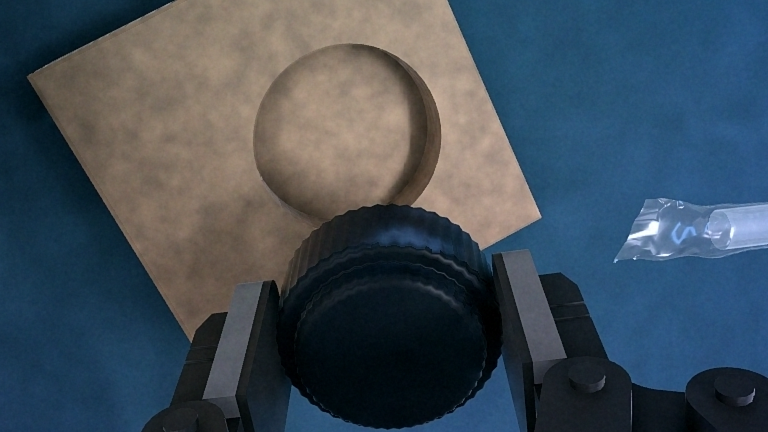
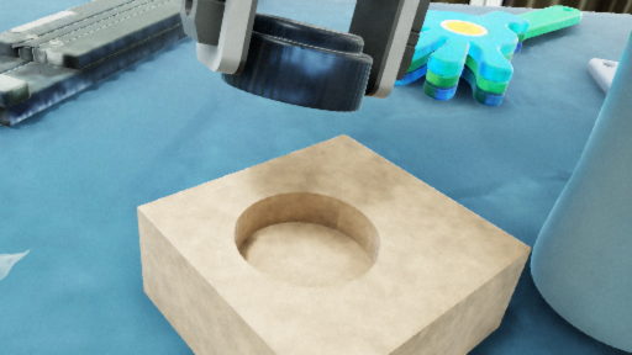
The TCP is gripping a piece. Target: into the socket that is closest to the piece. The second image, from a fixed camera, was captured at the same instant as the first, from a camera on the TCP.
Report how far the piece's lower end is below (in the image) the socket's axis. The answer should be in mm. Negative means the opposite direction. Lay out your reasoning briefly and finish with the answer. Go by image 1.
Leading end at [388, 296], socket at [349, 140]
Gap along the axis ≈ 32.9 mm
Pushed straight in, it lands at [357, 248]
Its miss has a component of 108.6 px down in the image
Scale that way ≈ 4.28 px/mm
Offset = 108.6 / 4.28 = 25.4 mm
Final answer: +25.4
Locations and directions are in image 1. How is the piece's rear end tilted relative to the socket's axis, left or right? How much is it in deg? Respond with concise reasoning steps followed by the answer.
Leading end at [388, 296]
20 mm back along its center line: [389, 359]
If it were straight, that would be at [413, 334]
The difference has a component of 22.3 px left
At about 5.58 px/mm, that's 22.3 / 5.58 = 4.0 mm
Its rear end leans asin(4.0 / 20) = 12° that way, so its leading end points right
Final answer: 12° left
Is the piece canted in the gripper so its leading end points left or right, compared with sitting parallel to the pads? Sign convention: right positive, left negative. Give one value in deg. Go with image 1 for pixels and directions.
0
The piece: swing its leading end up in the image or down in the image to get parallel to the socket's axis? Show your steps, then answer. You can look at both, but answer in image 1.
Leading end at [388, 296]
20 mm back along its center line: [389, 359]
If it were straight, that would be at [413, 334]
The difference has a component of 25.1 px down in the image
At about 5.32 px/mm, that's 25.1 / 5.32 = 4.7 mm
Its rear end leans asin(4.7 / 20) = 14° that way, so its leading end points up in the image
Final answer: down
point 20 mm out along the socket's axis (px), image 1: [366, 156]
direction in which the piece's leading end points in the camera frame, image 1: [-0.01, -0.47, 0.88]
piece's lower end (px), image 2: [291, 93]
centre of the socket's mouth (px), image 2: [308, 234]
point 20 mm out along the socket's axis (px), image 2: [315, 177]
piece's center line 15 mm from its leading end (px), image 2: [302, 42]
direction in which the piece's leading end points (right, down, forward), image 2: [-0.23, 0.93, 0.27]
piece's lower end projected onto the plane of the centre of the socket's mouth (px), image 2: [282, 185]
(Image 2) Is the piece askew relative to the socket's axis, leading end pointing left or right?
left
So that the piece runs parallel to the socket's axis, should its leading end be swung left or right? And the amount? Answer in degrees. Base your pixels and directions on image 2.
7° right
